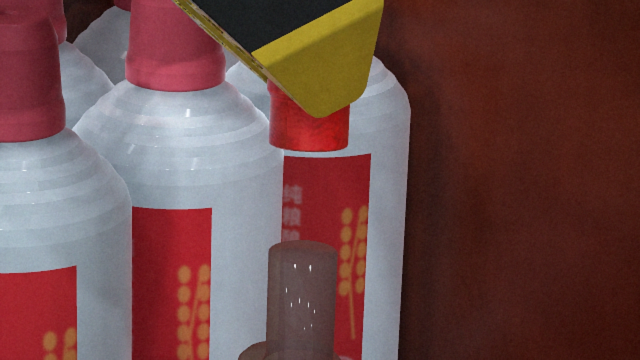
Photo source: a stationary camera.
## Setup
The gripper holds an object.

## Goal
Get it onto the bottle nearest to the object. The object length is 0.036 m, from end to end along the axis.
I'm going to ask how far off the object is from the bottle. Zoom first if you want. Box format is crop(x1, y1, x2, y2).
crop(170, 60, 420, 310)
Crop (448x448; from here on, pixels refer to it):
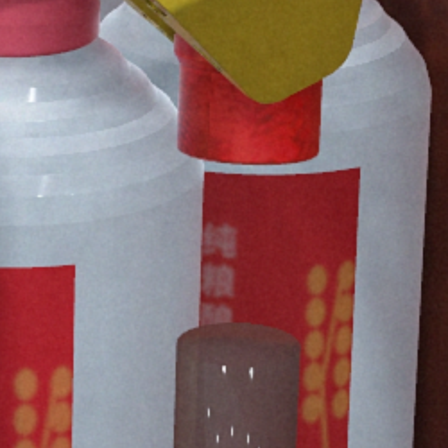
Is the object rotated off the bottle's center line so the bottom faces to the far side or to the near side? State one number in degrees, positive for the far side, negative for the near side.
-8
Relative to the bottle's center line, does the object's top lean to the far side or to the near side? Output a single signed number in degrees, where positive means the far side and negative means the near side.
+8
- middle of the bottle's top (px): (238, 344)
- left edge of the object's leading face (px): (176, 150)
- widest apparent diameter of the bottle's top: 124 px
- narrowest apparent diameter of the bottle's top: 44 px
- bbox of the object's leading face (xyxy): [176, 141, 319, 166]
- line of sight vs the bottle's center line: 69°
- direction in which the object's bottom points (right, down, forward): [-0.04, 0.98, 0.19]
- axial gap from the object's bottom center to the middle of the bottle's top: 29.6 mm
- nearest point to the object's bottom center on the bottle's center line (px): (245, 154)
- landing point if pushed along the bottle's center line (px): (241, 343)
